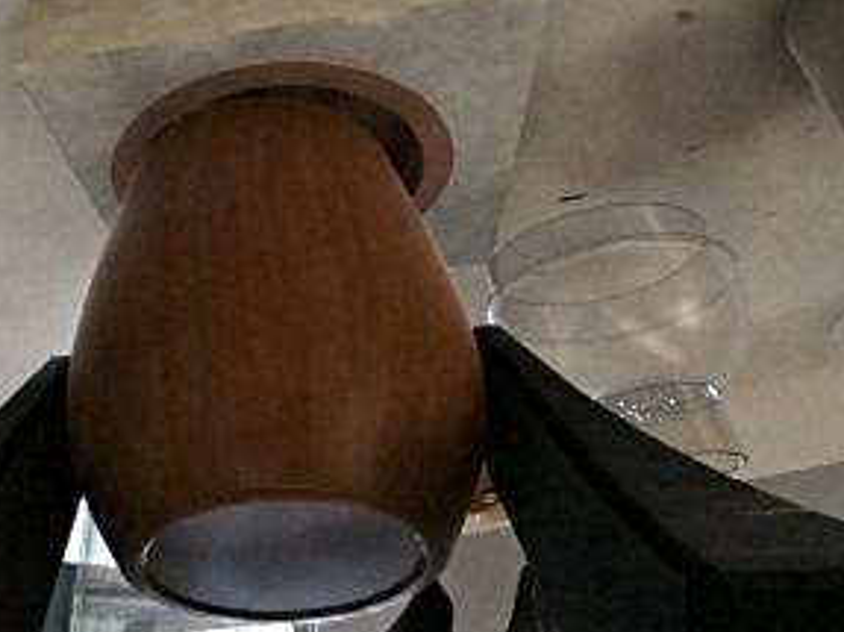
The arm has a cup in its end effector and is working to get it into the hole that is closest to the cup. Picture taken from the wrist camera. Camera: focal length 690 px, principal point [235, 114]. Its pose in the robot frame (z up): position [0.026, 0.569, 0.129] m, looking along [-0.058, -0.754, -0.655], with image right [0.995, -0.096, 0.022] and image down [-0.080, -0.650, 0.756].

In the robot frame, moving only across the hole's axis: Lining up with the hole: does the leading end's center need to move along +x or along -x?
+x
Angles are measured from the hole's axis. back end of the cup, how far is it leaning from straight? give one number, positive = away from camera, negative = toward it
-12°
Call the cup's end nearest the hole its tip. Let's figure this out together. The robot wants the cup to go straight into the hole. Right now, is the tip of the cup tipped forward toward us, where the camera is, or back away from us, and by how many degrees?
Back away from us, 12 degrees.
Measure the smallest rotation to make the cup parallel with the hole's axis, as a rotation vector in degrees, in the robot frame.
[12, 0, 0]
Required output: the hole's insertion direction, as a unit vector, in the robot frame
[0.00, 0.00, -1.00]
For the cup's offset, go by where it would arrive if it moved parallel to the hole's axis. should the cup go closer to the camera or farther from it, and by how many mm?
farther from the camera, 4 mm
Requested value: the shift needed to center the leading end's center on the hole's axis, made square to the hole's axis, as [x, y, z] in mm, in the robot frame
[4.9, -4.1, 0.0]
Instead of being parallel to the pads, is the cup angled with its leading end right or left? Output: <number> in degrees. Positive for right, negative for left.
0
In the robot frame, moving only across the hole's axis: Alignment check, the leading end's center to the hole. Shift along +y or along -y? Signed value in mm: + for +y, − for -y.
-4
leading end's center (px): [262, 202]
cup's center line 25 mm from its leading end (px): [267, 283]
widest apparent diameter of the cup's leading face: 266 px
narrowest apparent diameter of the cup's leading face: 192 px
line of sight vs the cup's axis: 44°
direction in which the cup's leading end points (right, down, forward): [-0.01, -0.60, 0.80]
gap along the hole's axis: 9 mm
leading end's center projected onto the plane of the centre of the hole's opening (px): [261, 174]
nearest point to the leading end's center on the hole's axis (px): [283, 210]
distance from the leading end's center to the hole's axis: 6 mm
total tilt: 12°
